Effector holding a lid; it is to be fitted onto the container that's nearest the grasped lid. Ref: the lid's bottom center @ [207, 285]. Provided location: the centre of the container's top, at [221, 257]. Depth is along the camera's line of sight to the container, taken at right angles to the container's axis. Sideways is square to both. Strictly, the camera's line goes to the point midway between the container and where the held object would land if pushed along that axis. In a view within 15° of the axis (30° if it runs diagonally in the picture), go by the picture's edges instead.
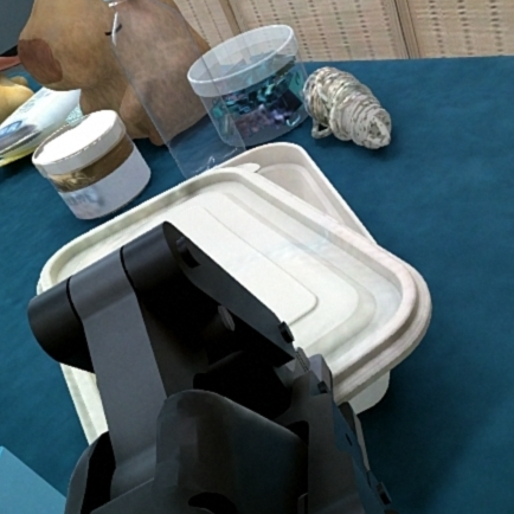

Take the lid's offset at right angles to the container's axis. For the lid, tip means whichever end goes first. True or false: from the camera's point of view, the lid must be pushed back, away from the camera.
True
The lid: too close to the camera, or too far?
Too close
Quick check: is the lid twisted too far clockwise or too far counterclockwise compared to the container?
counterclockwise
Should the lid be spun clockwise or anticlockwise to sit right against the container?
clockwise
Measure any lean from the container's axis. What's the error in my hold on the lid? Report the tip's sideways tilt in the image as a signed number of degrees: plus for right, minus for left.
-6.4°
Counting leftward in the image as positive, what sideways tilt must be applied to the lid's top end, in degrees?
6.4°
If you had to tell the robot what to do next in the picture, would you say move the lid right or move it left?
I'd say move it right.
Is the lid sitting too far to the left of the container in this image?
Yes
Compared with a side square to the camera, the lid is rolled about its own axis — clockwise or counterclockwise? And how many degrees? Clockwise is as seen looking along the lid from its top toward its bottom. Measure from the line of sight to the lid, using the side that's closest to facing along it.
9.0 degrees counterclockwise
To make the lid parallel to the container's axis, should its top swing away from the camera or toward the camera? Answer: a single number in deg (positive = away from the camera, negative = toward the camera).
-0.5
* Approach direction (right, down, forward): [0.37, 0.74, 0.56]
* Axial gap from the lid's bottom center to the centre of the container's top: 10 mm
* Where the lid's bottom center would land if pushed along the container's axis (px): [216, 299]
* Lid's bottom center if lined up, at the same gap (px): [213, 243]
